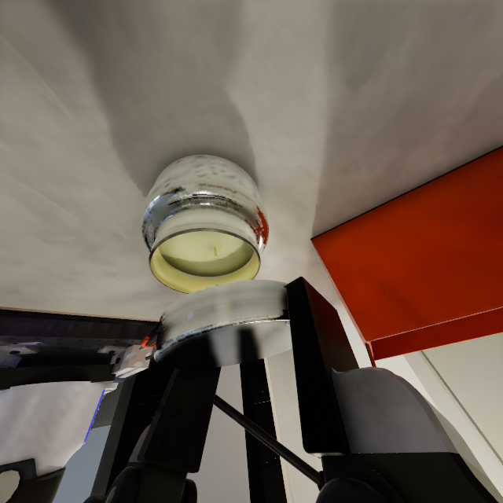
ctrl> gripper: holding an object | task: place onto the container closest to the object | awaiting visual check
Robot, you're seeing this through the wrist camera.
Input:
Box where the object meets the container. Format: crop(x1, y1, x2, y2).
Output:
crop(80, 160, 370, 450)
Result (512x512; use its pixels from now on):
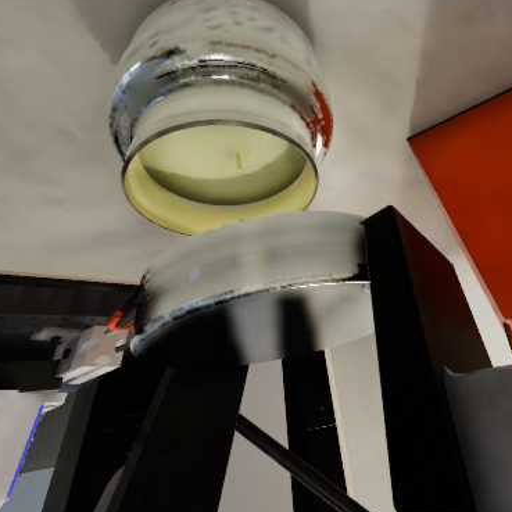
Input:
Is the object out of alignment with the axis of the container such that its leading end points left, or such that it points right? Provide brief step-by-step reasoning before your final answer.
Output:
Leading end at (279, 278)
10 mm back along its center line: (284, 320)
If it were straight, that would be at (283, 321)
The difference has a component of 1.3 px right
At about 4.28 px/mm, that's 1.3 / 4.28 = 0.3 mm
Its rear end leans asin(0.3 / 10) = 2° that way, so its leading end points left
=> left
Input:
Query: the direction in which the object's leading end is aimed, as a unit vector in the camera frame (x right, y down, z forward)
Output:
[-0.17, -0.73, 0.66]
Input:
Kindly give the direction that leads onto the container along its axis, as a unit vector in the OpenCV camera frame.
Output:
[-0.14, -0.74, 0.66]
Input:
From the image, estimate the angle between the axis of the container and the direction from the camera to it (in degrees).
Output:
54°
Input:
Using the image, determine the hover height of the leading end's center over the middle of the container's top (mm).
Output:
28.0 mm
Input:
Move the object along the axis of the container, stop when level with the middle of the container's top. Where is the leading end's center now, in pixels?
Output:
(271, 190)
